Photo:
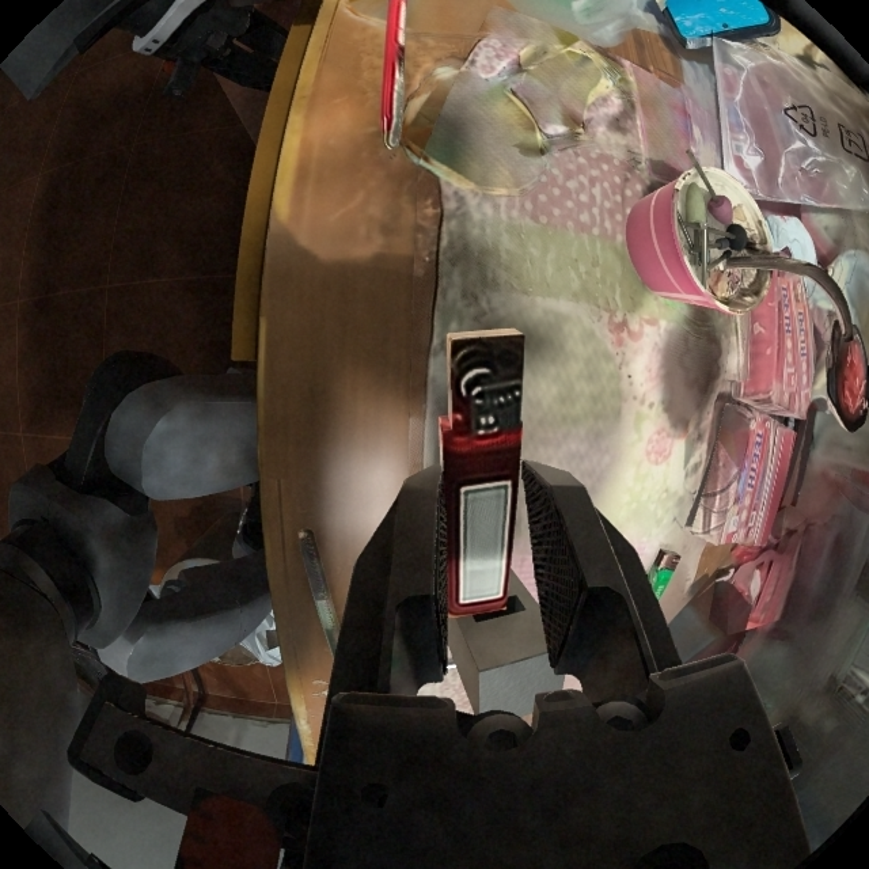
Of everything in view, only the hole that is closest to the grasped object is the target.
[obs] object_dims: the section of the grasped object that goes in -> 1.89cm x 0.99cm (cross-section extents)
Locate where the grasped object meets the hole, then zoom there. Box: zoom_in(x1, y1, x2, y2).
zoom_in(280, 390, 670, 780)
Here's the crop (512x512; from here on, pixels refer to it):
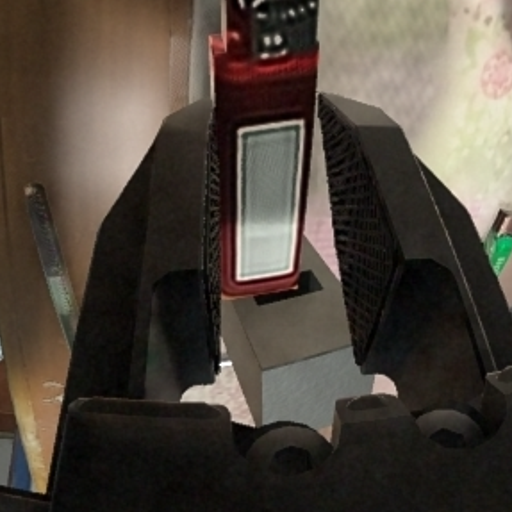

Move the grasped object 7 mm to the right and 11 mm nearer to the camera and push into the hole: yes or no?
No. That move goes the wrong way. Swing the grasped object's rear end 2.5° to the left and 12.2° further from the camera, pivoting on its leading end. Twist it 7.9° anticlockwise, as seen from its rear end. Shift the grasped object 7 mm to the right and 11 mm further from the camera. Then slide it straight in.

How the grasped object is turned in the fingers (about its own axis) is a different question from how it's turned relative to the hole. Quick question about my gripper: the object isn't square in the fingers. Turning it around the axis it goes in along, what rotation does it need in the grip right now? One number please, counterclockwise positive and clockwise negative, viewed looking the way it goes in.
-6.9°
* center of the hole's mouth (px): (285, 287)
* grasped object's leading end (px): (257, 282)
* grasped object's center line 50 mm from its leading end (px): (258, 116)
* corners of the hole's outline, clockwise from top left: (246, 284), (310, 269), (324, 289), (257, 306)
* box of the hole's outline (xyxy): [246, 269, 324, 306]
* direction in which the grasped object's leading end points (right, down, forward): [0.06, 0.90, 0.43]
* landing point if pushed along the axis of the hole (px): (258, 313)
